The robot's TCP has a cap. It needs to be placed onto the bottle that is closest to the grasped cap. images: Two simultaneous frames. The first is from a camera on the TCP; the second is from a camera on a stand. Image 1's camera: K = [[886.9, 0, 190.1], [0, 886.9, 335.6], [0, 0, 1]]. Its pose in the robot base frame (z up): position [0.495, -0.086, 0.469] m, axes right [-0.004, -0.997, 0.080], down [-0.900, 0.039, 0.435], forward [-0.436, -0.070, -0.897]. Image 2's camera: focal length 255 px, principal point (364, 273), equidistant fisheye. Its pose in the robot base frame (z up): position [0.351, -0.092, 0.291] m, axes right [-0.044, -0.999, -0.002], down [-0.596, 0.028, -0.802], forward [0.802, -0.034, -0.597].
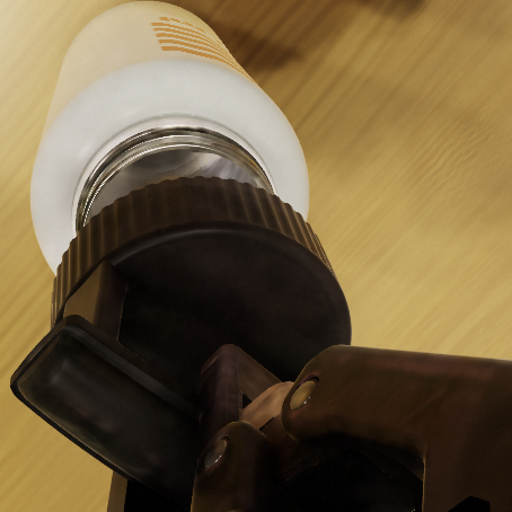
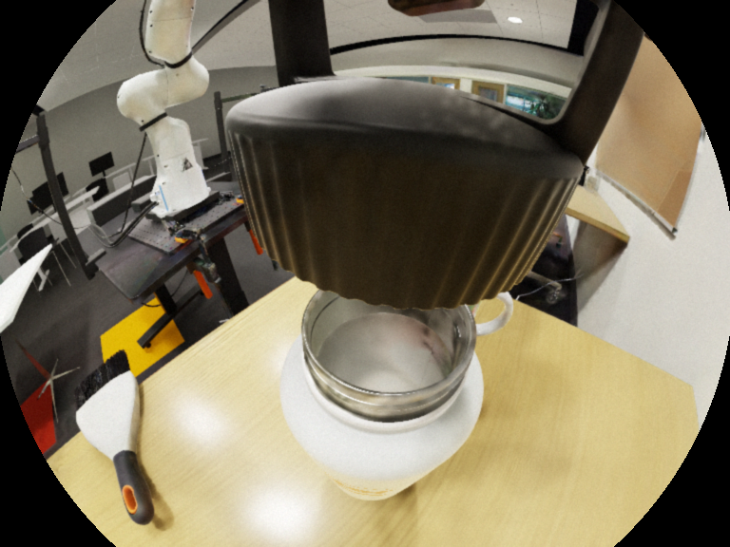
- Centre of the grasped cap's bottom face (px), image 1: (192, 301)
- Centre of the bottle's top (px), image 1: (181, 244)
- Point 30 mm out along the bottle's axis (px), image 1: (189, 284)
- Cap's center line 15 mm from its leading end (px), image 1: (199, 337)
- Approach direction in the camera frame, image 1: [-0.08, -0.43, 0.90]
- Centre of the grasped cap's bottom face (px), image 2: (398, 192)
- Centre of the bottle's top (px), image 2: (390, 315)
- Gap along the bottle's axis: 41.0 mm
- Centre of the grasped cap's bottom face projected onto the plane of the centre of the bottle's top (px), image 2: (389, 315)
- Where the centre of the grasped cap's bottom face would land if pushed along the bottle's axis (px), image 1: (180, 244)
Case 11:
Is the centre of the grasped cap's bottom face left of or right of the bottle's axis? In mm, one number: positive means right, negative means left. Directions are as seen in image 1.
-0.2
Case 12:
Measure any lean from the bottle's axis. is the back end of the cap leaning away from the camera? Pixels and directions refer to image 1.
yes
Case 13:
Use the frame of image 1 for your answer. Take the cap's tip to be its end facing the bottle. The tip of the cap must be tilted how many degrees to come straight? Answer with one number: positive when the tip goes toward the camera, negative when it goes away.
-11°
